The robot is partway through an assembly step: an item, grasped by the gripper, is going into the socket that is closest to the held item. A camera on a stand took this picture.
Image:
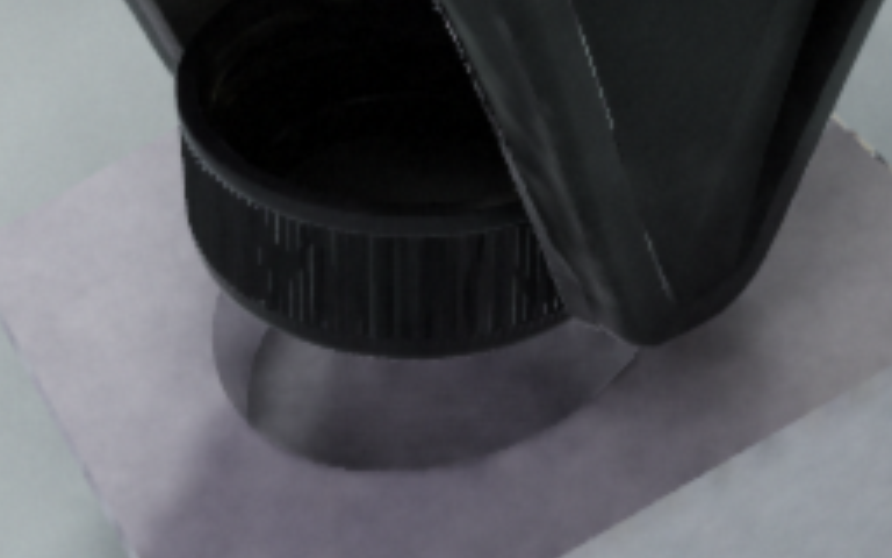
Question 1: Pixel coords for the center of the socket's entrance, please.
(436, 283)

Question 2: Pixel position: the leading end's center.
(411, 231)

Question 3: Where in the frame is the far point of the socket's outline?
(375, 139)

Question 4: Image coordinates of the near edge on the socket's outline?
(506, 448)

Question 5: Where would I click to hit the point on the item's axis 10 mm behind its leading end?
(412, 106)

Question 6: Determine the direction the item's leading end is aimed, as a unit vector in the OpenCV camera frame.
[0.08, 0.79, 0.60]

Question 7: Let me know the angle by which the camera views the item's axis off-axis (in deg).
53 degrees

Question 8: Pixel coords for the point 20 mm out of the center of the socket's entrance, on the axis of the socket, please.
(347, 73)

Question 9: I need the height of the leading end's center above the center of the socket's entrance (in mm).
5.5 mm

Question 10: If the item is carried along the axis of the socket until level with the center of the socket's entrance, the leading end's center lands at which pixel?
(434, 285)

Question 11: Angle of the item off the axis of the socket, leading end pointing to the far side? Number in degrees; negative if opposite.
-4

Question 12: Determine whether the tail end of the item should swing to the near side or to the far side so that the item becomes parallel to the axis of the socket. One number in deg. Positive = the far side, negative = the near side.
-4

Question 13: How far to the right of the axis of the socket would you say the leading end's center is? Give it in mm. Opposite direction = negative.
-0.2

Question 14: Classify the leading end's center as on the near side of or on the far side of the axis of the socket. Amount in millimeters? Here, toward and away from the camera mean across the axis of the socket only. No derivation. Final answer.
Near side, 0.1 mm

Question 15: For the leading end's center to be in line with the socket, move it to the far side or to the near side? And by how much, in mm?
Far side, 0.1 mm

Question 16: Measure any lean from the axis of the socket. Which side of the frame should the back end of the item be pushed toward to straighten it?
Left
